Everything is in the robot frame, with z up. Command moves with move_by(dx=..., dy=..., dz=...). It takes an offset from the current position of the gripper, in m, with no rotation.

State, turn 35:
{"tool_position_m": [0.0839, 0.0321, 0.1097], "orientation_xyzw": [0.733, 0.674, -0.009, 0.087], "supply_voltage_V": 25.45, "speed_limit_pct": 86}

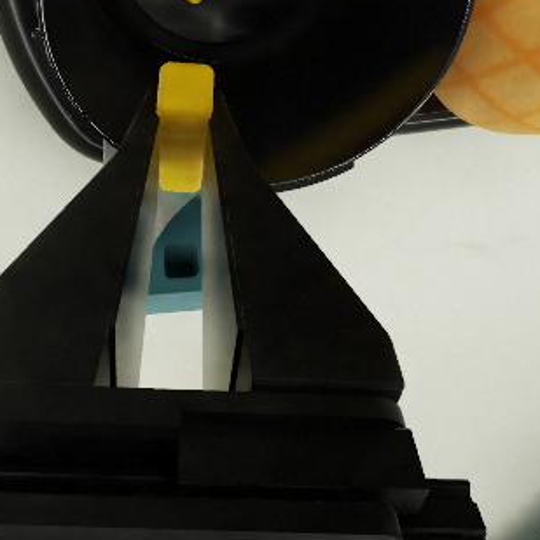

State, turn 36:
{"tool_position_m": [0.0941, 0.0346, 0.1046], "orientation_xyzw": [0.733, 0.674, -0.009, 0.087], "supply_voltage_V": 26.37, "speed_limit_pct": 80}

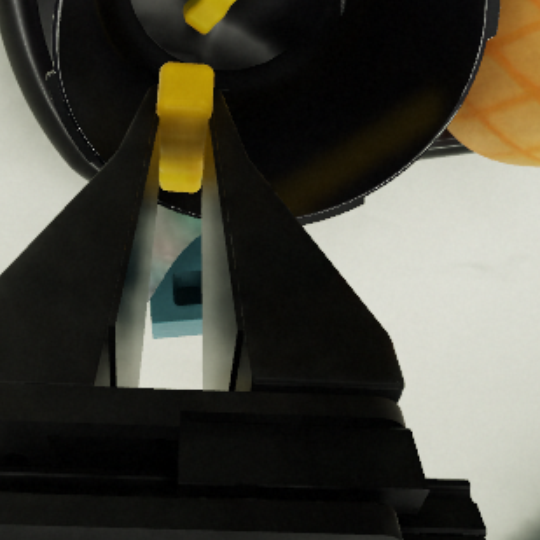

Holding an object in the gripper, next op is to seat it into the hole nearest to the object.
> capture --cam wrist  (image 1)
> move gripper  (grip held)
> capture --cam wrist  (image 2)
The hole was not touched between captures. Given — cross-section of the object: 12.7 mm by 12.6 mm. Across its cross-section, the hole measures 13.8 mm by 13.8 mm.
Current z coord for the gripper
0.1046 m
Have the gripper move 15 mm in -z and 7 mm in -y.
move_by(dx=0.0000, dy=-0.0070, dz=-0.0150)
